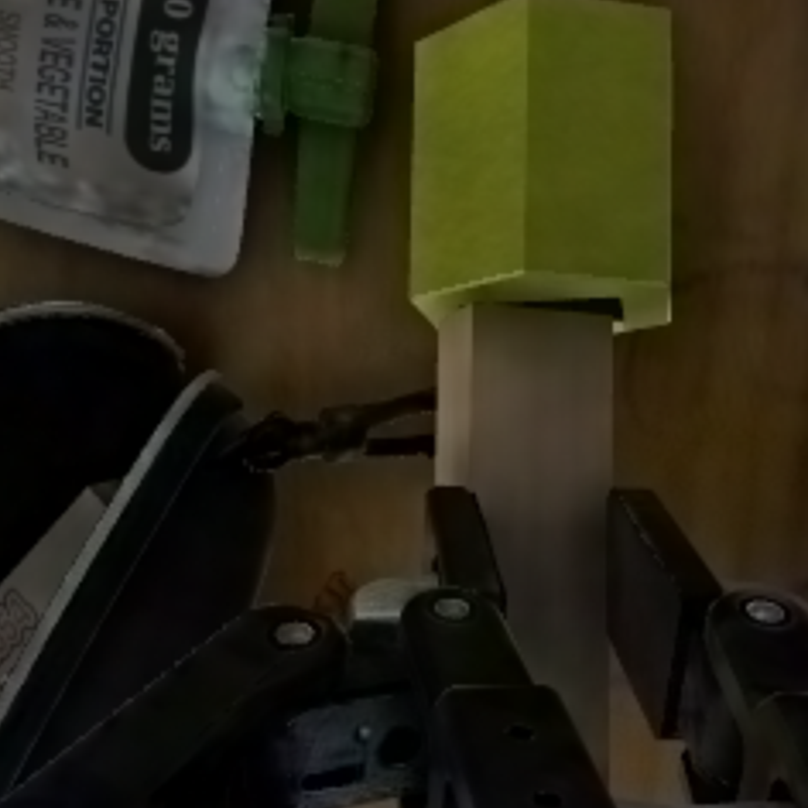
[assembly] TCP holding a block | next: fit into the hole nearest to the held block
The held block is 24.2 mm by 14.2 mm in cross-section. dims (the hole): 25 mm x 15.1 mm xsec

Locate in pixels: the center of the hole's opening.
[543, 312]
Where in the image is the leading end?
[524, 317]
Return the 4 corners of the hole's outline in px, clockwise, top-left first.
[458, 305], [620, 296], [624, 320], [475, 327]
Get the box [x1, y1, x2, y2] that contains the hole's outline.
[458, 296, 624, 327]
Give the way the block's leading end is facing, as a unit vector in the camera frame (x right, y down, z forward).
[0.02, -1.00, 0.06]
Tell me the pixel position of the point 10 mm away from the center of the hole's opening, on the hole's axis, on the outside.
[542, 373]
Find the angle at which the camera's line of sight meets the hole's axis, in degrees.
76°
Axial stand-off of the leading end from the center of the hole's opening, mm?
1.4 mm
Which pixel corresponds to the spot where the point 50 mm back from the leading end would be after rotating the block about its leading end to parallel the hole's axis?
[519, 629]
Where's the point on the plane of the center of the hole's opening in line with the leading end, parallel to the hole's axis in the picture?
[524, 309]
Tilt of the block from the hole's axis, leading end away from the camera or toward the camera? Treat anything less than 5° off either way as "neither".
neither
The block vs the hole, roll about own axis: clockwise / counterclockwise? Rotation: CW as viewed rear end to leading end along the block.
clockwise
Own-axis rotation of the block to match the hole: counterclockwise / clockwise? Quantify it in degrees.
counterclockwise, 34°
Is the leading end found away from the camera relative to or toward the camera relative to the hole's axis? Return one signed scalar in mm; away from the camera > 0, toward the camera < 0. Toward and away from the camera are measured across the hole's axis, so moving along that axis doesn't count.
-2.4
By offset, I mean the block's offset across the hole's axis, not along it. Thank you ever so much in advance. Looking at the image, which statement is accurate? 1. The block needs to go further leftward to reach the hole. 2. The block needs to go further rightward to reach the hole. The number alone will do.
2
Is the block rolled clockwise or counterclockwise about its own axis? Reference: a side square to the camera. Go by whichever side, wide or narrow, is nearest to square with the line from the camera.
clockwise
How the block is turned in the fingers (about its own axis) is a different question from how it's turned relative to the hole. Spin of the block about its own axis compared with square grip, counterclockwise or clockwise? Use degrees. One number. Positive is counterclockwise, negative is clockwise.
-16
